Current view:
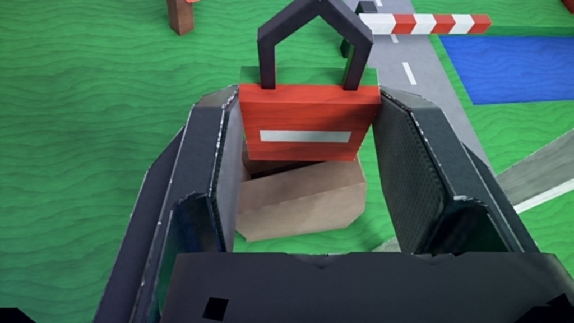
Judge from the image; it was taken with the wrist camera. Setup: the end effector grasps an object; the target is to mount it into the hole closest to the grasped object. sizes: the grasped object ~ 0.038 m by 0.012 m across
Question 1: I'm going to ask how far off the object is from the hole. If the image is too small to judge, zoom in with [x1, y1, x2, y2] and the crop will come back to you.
[150, 0, 420, 270]
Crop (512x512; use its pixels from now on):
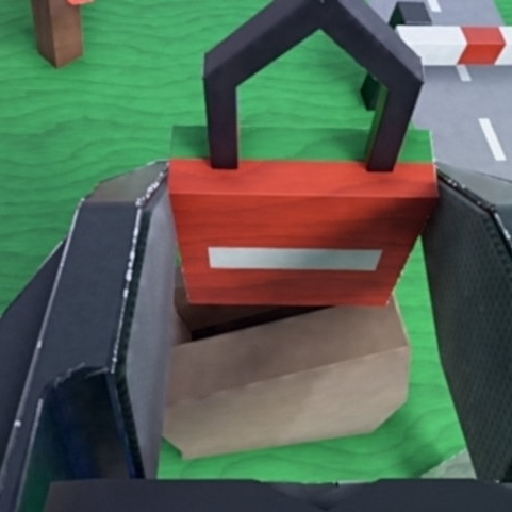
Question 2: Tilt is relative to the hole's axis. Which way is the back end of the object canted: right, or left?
It's canted right.
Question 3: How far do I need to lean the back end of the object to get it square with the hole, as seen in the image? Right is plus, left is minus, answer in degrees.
-10°
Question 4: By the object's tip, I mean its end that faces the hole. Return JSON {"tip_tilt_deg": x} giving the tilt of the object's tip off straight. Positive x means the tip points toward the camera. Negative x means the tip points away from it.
{"tip_tilt_deg": -4}
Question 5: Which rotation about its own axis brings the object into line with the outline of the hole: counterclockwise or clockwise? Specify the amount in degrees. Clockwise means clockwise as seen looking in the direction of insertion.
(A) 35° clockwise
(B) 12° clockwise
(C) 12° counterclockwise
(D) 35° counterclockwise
C
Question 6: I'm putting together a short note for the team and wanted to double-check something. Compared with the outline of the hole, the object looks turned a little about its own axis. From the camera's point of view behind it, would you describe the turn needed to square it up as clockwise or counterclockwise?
Counterclockwise
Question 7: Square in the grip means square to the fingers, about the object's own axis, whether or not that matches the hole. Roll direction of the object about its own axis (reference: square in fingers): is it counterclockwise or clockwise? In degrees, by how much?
Clockwise, 2°
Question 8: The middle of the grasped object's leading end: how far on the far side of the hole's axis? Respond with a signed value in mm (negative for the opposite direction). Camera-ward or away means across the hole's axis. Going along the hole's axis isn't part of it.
-3
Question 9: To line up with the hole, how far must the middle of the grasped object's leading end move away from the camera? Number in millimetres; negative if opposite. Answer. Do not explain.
+3
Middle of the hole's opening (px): [256, 296]
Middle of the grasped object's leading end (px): [287, 277]
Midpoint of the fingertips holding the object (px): [295, 180]
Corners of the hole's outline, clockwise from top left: [162, 291], [339, 246], [355, 301], [170, 347]
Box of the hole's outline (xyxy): [162, 246, 355, 347]
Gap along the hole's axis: 9 mm
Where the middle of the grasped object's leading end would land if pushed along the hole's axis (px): [293, 298]
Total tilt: 11°
